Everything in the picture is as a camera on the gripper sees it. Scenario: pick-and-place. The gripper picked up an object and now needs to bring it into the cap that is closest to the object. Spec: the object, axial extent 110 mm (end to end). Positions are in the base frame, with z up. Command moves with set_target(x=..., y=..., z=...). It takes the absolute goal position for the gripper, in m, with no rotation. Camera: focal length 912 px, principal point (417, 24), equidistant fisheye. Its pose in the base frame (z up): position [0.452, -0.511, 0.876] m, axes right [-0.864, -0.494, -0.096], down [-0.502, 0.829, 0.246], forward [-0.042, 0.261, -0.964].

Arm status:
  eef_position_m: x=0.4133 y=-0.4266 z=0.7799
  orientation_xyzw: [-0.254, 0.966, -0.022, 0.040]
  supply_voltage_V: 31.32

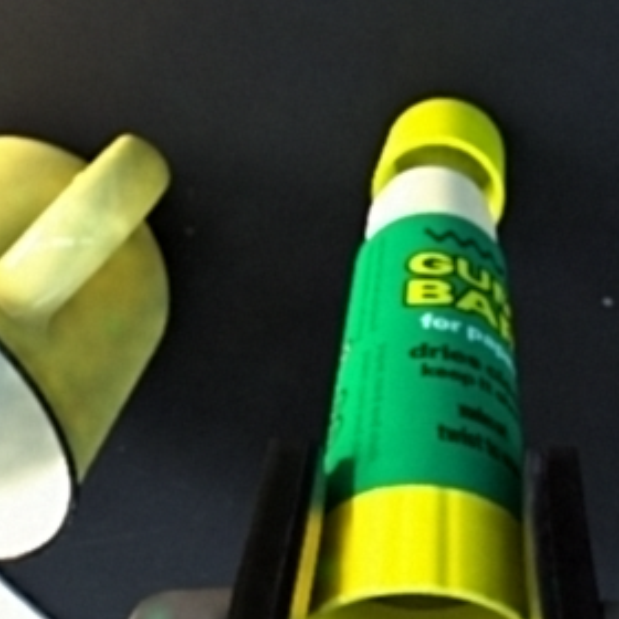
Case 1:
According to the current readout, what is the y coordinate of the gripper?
-0.4266
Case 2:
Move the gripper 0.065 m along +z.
set_target(x=0.4133, y=-0.4266, z=0.8449)
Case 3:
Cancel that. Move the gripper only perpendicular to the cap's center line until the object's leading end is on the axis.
set_target(x=0.4124, y=-0.4253, z=0.7799)
